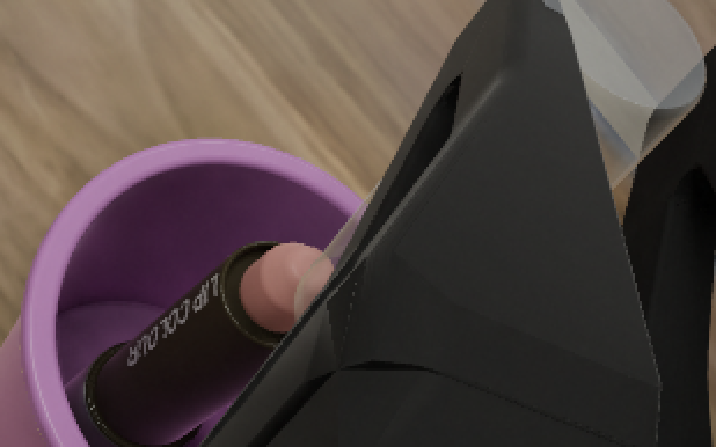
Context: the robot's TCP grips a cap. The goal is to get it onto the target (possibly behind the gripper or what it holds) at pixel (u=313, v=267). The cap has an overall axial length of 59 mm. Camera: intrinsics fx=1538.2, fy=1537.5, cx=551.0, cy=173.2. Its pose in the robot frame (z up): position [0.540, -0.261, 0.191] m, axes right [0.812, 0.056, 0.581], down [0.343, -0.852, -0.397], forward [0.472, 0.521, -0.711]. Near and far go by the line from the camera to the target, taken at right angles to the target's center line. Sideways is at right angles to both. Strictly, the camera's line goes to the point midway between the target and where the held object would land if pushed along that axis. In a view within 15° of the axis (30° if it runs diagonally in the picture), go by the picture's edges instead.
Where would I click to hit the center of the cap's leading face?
(370, 322)

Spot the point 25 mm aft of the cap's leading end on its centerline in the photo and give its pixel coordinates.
(466, 217)

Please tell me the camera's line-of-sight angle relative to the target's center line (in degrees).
35.6

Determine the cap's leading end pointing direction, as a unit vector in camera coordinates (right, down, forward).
[-0.51, 0.54, 0.67]

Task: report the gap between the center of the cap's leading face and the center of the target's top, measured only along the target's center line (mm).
1.7

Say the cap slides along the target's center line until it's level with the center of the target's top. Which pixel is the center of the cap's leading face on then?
(363, 326)

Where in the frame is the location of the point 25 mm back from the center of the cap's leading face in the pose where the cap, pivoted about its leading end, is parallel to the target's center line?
(480, 248)

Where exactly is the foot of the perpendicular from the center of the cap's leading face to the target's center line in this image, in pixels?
(320, 262)

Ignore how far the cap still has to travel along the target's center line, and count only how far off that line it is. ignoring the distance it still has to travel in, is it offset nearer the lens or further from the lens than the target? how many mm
further from the lens, 0.9 mm

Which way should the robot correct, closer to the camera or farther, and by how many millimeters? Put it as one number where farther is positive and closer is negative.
-0.9 mm

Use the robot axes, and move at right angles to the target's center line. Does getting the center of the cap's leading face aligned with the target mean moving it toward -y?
no

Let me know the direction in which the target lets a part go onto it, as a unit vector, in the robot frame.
[0.00, 0.00, -1.00]

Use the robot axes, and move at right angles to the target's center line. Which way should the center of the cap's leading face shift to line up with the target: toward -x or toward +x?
-x

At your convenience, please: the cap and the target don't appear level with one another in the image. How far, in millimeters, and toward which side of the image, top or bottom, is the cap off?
Toward the bottom, 9.5 mm

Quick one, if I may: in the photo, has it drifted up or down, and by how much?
Down, 9.5 mm

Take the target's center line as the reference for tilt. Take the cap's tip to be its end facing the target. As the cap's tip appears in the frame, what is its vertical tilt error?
Tip tilted down

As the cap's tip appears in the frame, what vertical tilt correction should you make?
Tip tilted up

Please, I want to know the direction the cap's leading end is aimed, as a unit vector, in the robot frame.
[0.08, -0.14, -0.99]
